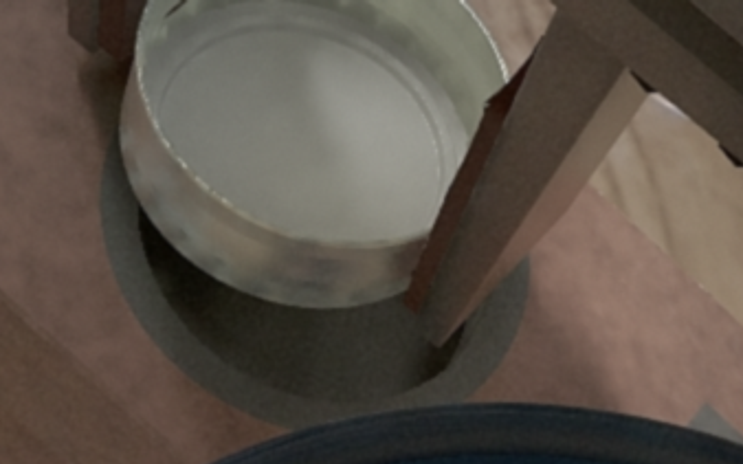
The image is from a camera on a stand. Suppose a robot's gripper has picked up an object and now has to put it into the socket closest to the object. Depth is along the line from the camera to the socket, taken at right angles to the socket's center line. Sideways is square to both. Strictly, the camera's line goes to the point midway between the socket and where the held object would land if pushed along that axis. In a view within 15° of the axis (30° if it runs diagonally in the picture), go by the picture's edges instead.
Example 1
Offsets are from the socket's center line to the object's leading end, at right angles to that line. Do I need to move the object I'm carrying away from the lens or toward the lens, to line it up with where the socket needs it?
I need to move it toward the lens.
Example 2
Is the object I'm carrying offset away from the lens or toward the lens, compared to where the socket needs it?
It's offset away from the lens.
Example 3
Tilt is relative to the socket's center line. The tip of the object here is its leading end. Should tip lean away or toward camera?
away
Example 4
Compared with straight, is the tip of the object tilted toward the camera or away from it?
The tip is tilted 3° toward the camera.
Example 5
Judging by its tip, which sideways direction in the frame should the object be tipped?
Left
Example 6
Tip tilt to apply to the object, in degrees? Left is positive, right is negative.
+6°
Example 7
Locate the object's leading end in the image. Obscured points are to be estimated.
[299, 153]
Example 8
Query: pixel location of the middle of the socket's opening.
[323, 226]
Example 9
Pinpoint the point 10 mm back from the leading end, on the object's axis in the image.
[321, 99]
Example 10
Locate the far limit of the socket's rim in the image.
[408, 99]
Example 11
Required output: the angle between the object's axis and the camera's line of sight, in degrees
36°
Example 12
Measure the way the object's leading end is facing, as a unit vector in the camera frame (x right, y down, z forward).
[-0.31, 0.44, 0.84]
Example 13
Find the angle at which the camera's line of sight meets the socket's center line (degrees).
32°
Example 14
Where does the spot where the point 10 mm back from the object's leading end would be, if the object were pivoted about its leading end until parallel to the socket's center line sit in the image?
[329, 108]
